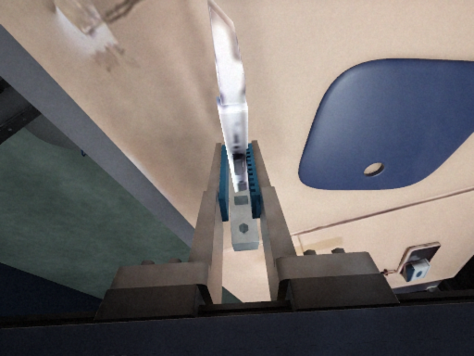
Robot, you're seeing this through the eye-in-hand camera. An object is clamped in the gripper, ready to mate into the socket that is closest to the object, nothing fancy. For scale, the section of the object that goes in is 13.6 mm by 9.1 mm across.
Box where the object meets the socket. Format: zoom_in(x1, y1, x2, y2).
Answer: zoom_in(190, 110, 290, 210)
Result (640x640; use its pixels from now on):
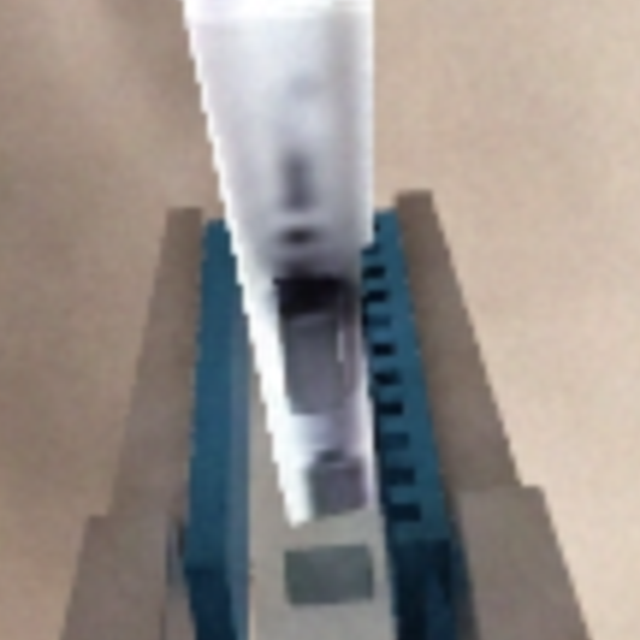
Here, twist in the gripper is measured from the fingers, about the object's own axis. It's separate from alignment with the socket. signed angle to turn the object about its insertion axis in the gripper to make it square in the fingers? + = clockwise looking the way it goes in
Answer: +7°
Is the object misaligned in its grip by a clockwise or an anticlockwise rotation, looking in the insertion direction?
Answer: Anticlockwise
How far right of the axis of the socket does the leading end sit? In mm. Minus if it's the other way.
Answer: 0.7
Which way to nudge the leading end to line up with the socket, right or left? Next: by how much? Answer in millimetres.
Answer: 0.7 mm left
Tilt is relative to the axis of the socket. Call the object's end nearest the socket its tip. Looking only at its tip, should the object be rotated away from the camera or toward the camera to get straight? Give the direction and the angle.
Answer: Toward the camera, 9°
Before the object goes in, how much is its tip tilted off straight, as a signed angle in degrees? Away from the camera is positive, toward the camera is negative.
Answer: +9°
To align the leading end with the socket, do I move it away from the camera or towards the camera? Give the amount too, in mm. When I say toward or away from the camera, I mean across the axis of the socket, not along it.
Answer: 0.7 mm towards
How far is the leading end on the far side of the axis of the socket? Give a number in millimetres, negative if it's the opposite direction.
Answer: 0.7
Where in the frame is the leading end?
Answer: [327, 491]
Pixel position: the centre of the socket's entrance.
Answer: [329, 574]
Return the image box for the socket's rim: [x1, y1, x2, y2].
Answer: [283, 542, 376, 607]
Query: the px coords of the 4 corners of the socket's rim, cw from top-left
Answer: [283, 550], [369, 542], [376, 600], [287, 607]
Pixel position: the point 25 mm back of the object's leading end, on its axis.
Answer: [323, 437]
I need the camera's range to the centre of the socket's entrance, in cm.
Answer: 23.4 cm
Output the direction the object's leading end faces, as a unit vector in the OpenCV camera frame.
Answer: [0.04, 0.34, 0.94]
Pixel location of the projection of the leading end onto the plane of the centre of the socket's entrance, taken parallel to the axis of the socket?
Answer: [332, 570]
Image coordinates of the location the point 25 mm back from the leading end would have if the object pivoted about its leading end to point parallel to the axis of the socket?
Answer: [321, 411]
